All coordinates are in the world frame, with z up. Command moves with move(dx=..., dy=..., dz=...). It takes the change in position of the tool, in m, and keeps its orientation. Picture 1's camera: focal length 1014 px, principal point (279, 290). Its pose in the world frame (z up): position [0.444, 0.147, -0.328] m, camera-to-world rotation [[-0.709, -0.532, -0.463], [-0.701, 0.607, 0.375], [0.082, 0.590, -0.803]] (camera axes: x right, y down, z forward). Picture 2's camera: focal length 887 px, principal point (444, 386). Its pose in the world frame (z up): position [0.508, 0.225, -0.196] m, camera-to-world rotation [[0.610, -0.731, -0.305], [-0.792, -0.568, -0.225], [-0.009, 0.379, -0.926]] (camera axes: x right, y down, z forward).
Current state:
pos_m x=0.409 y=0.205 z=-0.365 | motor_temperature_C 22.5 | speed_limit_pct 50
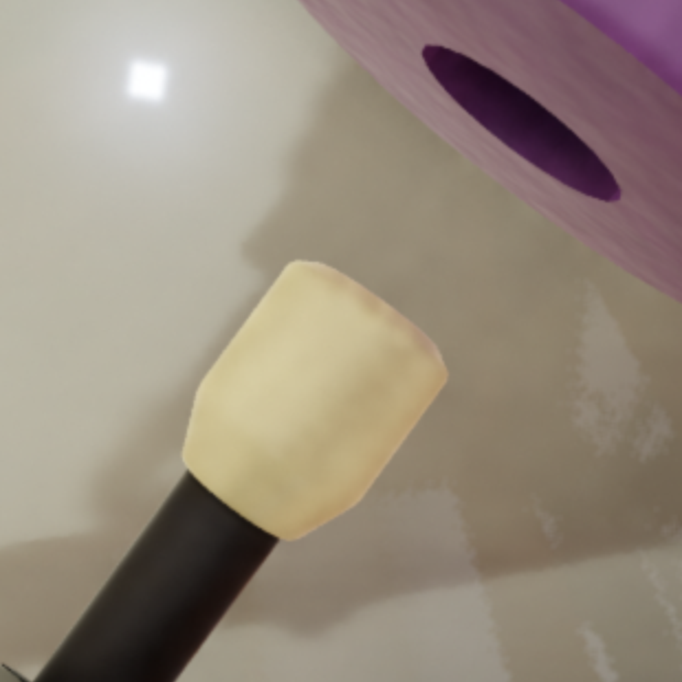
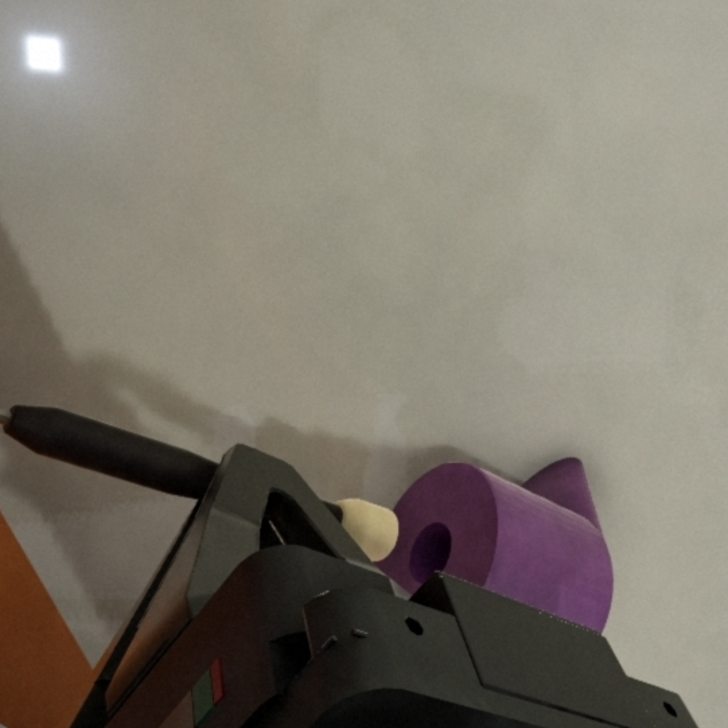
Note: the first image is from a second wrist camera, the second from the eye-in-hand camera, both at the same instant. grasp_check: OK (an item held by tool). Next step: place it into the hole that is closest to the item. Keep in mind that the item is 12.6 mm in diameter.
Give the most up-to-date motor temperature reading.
22.5 C
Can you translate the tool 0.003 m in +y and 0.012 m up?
move(dx=0.000, dy=0.003, dz=0.012)
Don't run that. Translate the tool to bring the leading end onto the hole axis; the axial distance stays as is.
move(dx=0.000, dy=0.000, dz=0.000)
